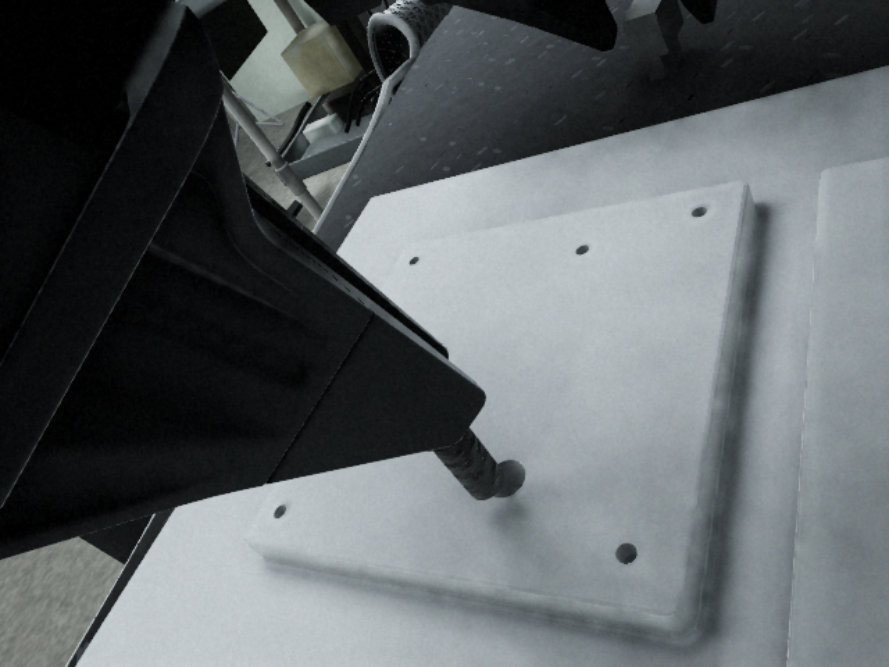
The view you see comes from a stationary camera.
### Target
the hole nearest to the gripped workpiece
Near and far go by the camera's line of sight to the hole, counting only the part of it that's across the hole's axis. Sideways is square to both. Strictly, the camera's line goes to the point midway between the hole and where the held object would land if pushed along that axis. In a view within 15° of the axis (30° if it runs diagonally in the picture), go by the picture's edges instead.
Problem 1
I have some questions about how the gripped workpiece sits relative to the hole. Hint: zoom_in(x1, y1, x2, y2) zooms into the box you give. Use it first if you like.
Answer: zoom_in(420, 420, 590, 590)
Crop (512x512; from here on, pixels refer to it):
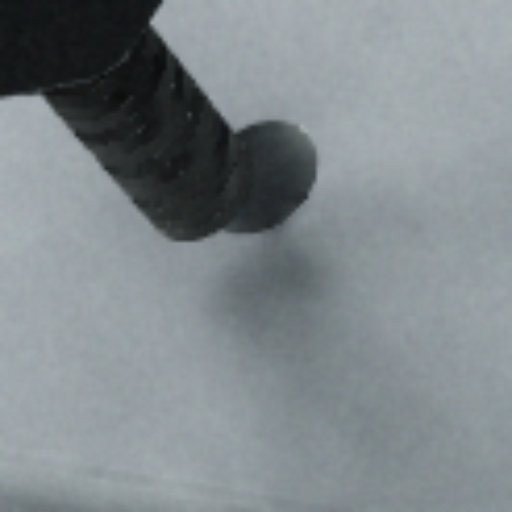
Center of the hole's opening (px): [257, 175]
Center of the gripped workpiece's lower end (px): [202, 189]
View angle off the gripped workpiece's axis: 43°
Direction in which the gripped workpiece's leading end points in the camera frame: [0.48, 0.66, 0.58]
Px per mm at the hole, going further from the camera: 10.9
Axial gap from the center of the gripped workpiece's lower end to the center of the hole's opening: 5 mm
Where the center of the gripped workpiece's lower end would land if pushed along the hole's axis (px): [238, 232]

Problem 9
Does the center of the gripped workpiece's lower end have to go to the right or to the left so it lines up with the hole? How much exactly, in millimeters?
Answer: Right, 4 mm

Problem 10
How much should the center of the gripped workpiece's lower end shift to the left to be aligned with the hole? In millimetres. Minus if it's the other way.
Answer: -4
